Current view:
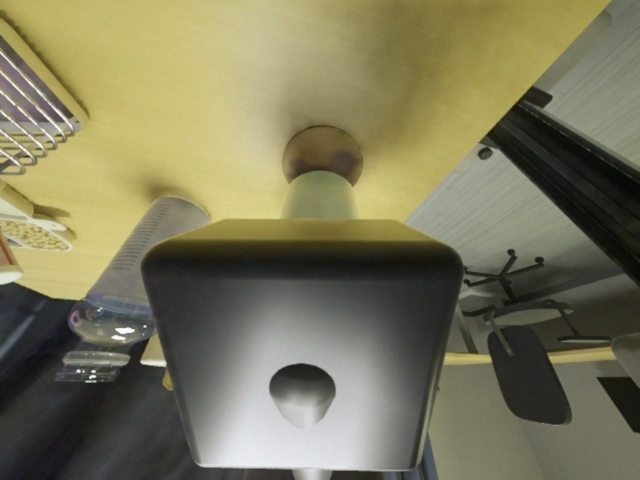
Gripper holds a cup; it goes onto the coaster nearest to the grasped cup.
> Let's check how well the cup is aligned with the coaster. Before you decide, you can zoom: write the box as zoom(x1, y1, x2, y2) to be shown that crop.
zoom(190, 90, 380, 280)
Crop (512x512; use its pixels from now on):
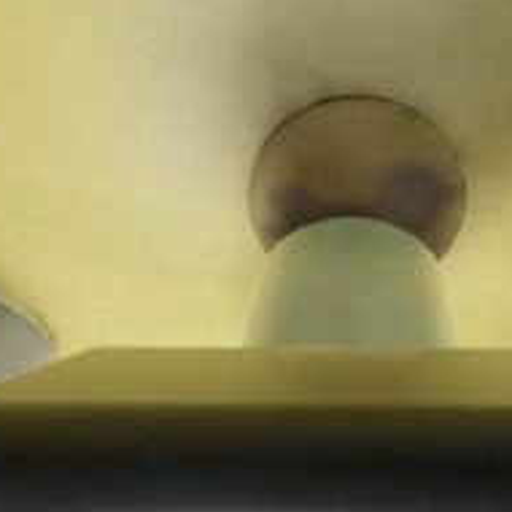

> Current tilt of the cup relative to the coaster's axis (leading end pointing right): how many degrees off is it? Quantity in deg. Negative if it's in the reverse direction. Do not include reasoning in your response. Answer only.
0

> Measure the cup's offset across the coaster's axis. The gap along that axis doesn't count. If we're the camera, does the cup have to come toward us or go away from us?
toward us

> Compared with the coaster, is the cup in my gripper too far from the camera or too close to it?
It's too far from the camera.

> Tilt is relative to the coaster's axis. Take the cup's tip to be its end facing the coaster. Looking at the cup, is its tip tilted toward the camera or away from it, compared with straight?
away
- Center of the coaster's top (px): (356,214)
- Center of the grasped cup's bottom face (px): (350,303)
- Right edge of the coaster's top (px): (466,215)
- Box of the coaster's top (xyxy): [246, 99, 466, 297]
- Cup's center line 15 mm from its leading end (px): (350,326)
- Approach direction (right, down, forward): [0.01, -0.81, 0.59]
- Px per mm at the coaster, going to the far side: 2.2
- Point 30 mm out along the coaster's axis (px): (356,261)
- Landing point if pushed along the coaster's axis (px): (351,262)
